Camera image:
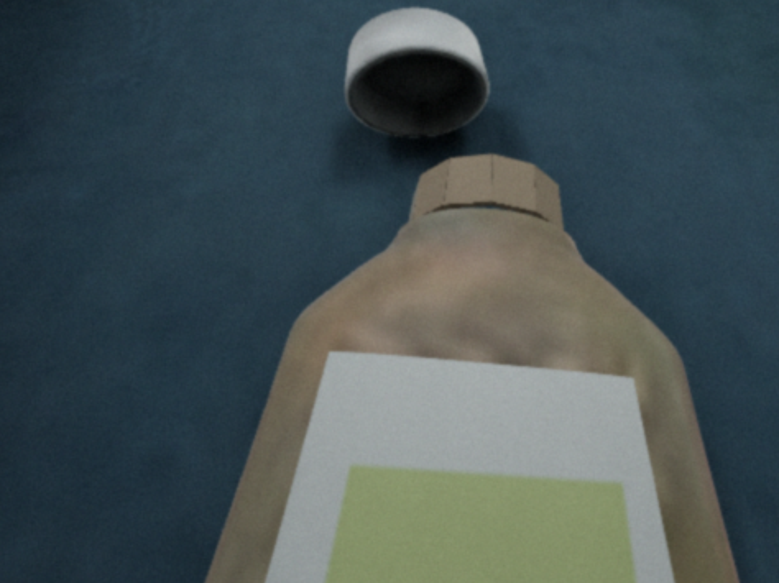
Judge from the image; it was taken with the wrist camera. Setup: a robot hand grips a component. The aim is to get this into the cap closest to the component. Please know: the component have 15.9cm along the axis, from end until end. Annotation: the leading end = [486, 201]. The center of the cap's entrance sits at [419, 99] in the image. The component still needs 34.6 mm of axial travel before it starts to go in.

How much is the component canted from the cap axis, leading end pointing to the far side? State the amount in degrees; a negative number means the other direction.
+12
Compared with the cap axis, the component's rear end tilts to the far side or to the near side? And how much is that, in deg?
Near side, 12°
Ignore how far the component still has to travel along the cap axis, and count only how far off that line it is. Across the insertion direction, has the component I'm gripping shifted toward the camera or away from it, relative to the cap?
It has shifted toward the camera.
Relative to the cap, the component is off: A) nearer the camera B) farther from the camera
A
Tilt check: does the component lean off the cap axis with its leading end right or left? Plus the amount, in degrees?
Right, 11°
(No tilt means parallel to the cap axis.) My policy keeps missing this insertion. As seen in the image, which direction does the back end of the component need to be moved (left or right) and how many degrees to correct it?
Right, 11 degrees
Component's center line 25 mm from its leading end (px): [482, 306]
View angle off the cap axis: 52°
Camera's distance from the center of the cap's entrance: 11.0 cm
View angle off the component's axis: 56°
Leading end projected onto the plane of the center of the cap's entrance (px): [468, 91]
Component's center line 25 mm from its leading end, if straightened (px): [504, 311]
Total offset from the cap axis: 14.4 mm
